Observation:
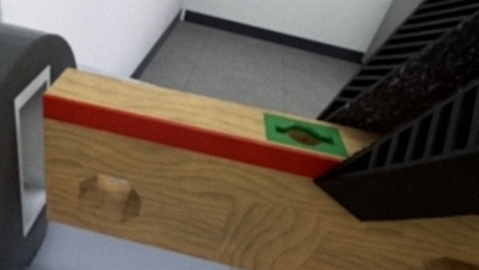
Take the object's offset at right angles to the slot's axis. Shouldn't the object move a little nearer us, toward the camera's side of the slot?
No

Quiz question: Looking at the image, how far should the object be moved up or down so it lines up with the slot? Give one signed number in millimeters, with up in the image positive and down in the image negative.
-6.3 mm

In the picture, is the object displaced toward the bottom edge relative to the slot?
No
